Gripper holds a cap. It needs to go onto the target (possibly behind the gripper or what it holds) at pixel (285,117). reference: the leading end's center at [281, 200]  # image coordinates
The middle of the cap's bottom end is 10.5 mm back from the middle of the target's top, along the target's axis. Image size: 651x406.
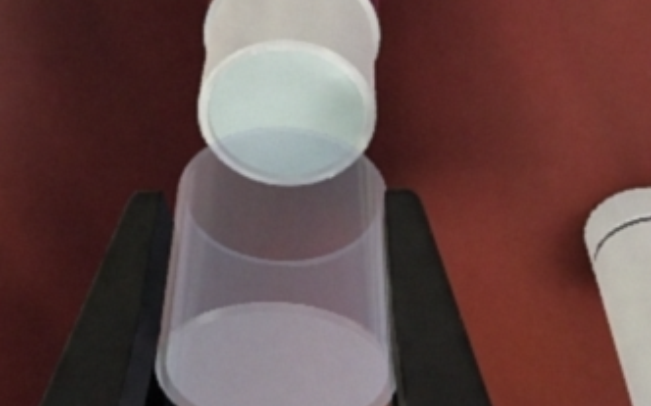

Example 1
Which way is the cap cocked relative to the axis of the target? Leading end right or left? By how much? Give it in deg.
Left, 1°
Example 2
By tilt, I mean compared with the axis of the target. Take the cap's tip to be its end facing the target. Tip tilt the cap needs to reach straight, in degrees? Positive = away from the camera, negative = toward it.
+9°
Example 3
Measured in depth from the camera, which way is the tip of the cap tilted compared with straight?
Toward the camera
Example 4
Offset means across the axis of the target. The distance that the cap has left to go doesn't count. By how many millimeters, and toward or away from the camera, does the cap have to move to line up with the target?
4.6 mm toward the camera.
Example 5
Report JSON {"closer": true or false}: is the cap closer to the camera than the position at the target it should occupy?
{"closer": false}
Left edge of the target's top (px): [196, 111]
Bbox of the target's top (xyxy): [198, 41, 375, 187]
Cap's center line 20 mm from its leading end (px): [277, 341]
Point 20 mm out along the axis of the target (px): [279, 222]
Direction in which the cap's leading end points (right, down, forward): [0.07, -0.66, 0.75]
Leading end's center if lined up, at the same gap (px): [282, 169]
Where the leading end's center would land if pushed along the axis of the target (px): [285, 147]
